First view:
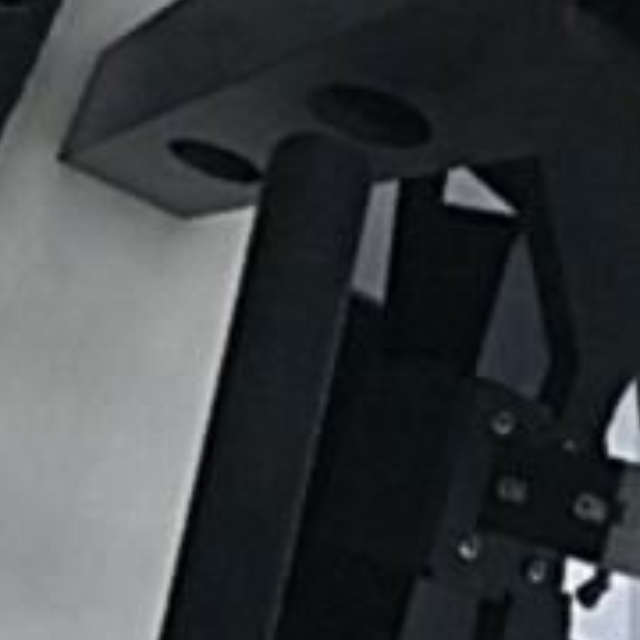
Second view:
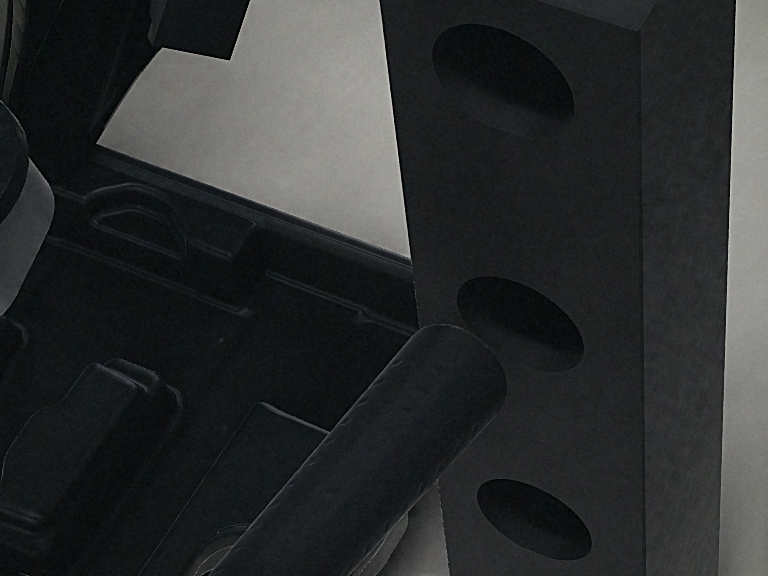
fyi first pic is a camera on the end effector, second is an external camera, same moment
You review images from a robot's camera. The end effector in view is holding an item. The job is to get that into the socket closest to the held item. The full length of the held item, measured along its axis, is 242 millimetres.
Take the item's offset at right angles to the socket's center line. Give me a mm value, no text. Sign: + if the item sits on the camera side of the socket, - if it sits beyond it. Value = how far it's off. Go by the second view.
-3.6
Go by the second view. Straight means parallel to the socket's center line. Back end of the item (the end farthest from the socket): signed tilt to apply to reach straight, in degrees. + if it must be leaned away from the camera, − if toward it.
13°
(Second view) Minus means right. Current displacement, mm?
5.6 mm
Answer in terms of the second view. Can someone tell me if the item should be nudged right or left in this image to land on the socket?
It should be nudged right.
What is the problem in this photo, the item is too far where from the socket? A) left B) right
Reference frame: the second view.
A
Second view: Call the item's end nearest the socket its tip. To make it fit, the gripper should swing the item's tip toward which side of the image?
Left
